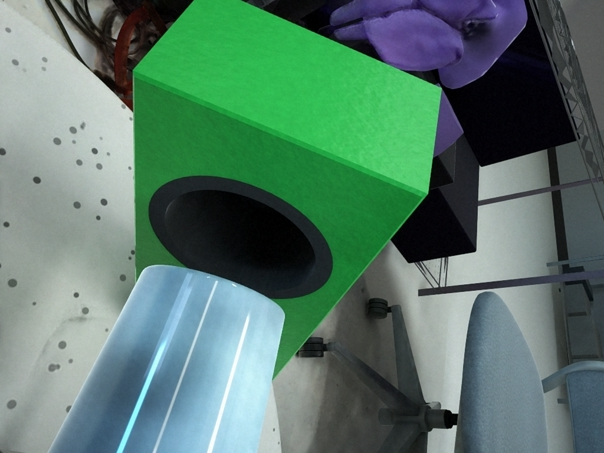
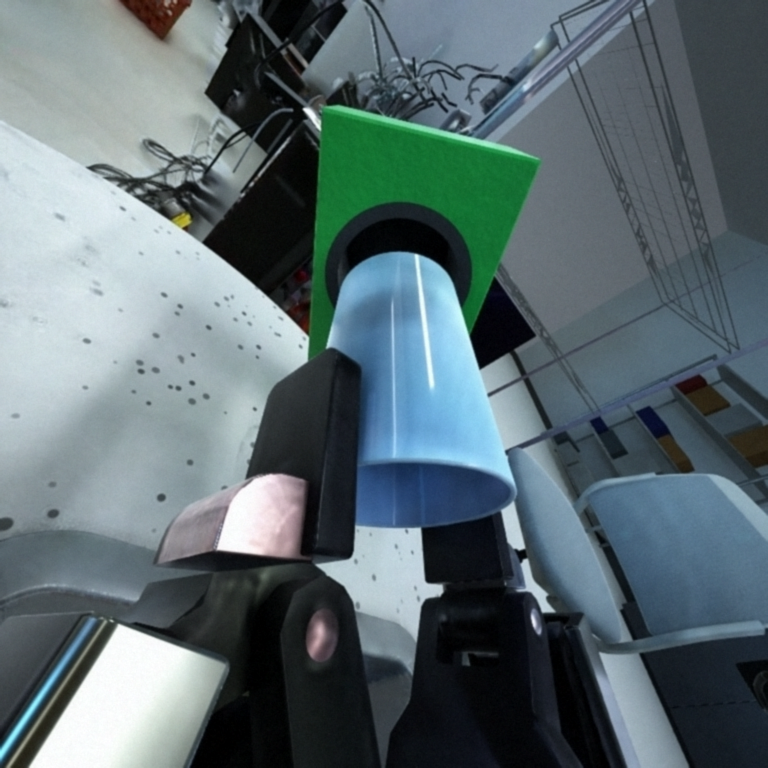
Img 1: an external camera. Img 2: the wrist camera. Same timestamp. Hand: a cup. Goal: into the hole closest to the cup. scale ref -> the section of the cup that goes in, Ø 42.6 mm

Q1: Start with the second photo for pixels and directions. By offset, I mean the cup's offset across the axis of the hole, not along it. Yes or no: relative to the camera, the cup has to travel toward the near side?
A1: No

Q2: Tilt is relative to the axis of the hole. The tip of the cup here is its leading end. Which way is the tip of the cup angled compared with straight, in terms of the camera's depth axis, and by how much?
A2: Toward the camera, 15°

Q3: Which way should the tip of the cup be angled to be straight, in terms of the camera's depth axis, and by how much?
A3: Away from the camera, 15°

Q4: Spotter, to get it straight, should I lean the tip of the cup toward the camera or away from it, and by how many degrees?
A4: Away from the camera, 15°
